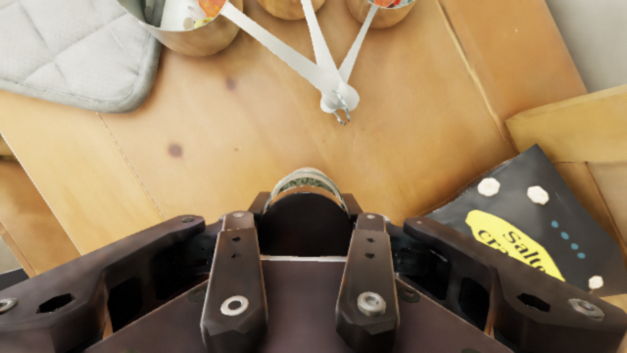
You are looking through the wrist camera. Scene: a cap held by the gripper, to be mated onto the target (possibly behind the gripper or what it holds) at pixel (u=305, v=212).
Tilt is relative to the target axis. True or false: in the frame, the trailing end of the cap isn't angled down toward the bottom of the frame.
False

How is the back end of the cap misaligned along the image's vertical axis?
Tilted down

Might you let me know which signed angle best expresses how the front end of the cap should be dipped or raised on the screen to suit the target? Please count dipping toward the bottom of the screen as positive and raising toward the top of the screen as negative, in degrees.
+9°

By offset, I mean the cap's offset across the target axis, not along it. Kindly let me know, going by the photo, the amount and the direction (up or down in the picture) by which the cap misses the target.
Down, 6.3 mm
